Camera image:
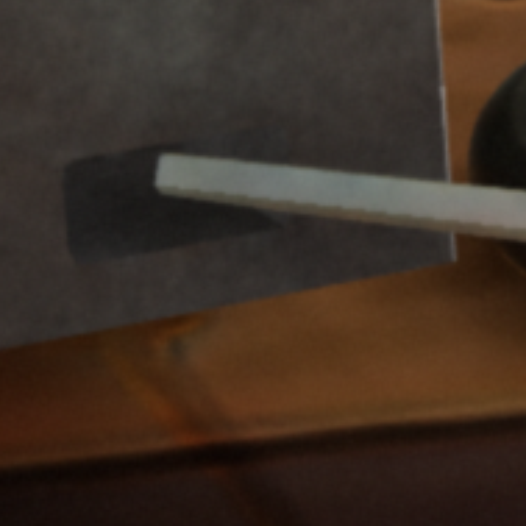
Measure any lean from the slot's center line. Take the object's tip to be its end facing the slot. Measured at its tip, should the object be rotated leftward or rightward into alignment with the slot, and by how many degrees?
Rightward, 11°
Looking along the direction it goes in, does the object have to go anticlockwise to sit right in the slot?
Yes
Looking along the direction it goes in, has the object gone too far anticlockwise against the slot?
No
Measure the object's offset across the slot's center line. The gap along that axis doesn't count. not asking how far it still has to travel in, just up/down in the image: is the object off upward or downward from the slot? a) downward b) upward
b
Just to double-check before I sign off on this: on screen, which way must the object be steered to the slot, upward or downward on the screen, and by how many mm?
Downward, 2 mm
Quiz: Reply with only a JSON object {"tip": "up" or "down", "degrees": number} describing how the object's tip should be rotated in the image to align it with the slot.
{"tip": "up", "degrees": 8}
